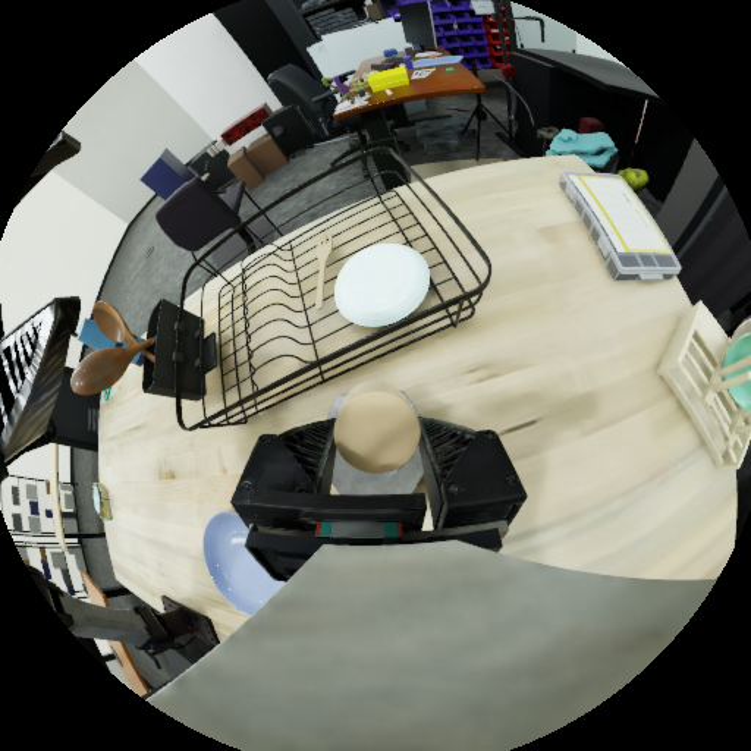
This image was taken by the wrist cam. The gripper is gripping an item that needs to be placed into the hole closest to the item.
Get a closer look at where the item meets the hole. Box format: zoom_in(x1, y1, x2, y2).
zoom_in(210, 280, 470, 540)
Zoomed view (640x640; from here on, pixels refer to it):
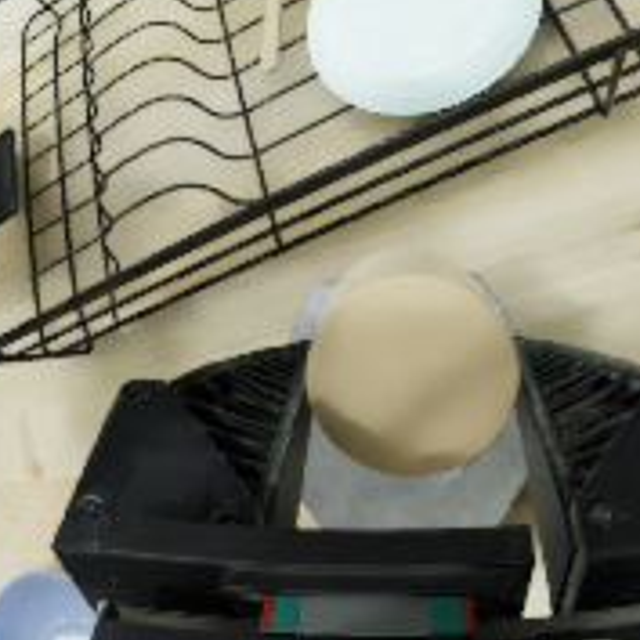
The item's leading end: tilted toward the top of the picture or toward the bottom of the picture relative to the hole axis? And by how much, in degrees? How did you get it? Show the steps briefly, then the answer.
Leading end at [407, 329]
50 mm back along its center line: [412, 373]
If it were straight, that would be at [410, 347]
The difference has a component of 26.3 px toward the bottom of the picture
At about 3.56 px/mm, that's 26.3 / 3.56 = 7.4 mm
Its rear end leans asin(7.4 / 50) = 9° that way, so its leading end points toward the top of the picture
Answer: 9° up
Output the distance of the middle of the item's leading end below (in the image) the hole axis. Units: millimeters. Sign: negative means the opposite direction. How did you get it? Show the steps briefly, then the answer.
Leading end at [407, 329], hole at [406, 418]
Gap along the axis ≈ 13.8 mm
Pushed straight in, it lands at [407, 325]
Its miss has a component of 92.9 px toward the top of the picture
Scale that way ≈ 2.64 px/mm
Offset = 92.9 / 2.64 = 35.2 mm
Answer: -35.2
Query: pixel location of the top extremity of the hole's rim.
[406, 337]
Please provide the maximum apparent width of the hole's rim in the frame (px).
164
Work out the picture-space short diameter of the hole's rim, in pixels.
156
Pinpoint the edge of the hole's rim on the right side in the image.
[488, 417]
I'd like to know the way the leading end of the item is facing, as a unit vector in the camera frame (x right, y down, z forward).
[-0.03, -0.11, 0.99]
